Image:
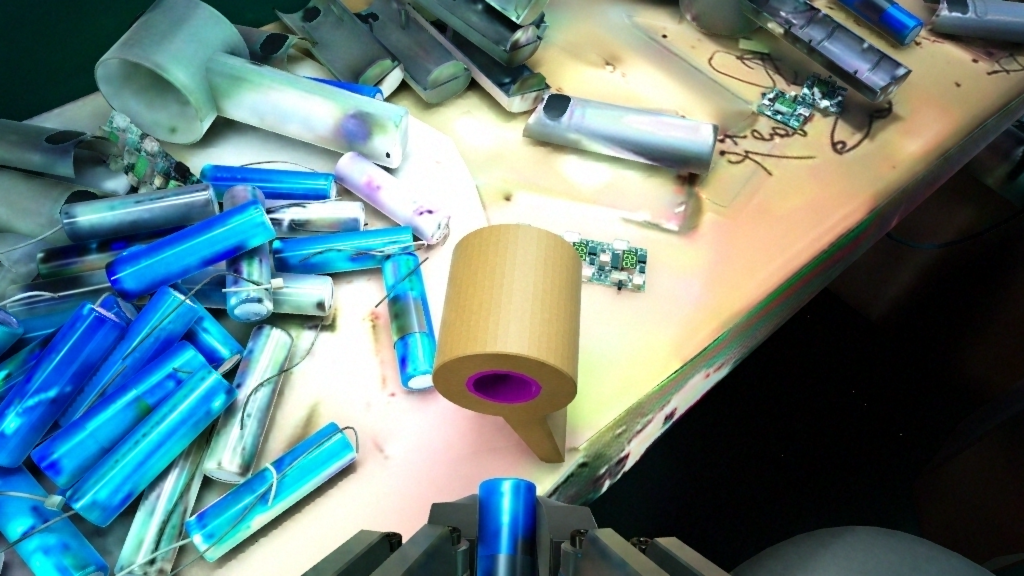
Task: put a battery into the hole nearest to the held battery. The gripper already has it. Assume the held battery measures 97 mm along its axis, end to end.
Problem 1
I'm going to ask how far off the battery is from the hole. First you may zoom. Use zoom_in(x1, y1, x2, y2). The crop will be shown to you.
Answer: zoom_in(380, 256, 700, 576)
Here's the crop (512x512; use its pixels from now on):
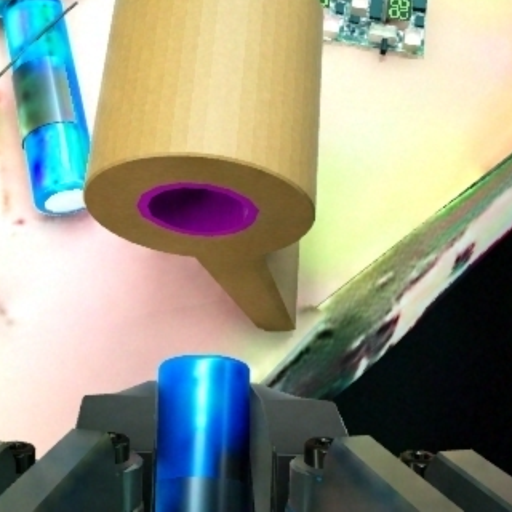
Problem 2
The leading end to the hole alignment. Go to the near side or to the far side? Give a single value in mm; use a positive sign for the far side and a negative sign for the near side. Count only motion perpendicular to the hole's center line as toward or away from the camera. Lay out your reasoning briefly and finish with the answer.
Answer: Leading end at (204, 365), hole at (198, 211)
Gap along the axis ≈ 32.3 mm
Pushed straight in, it lands at (218, 213)
Its miss has a component of 0.5 px to the far side
Scale that way ≈ 2.08 px/mm
Offset = 0.5 / 2.08 = 0.2 mm
Final answer: -0.2
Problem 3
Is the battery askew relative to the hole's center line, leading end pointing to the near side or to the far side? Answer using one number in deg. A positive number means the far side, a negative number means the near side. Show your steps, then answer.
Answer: If it were straight, the battery would be seen about 72° from end-on
It's seen about 76° from end-on
Its tail end leans 76 - 72 = 4° to the far side, so its leading end points to the near side
Final answer: -4
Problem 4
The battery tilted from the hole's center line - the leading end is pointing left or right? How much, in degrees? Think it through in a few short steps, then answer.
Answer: Leading end at (204, 365)
20 mm back along its center line: (201, 473)
If it were straight, that would be at (194, 471)
The difference has a component of 7.6 px right
At about 5.41 px/mm, that's 7.6 / 5.41 = 1.4 mm
Its tail end leans asin(1.4 / 20) = 4° that way, so its leading end points left
Final answer: Left, 4°
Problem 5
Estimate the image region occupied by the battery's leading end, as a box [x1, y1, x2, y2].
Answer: [157, 352, 250, 376]
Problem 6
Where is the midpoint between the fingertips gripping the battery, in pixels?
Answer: (201, 396)
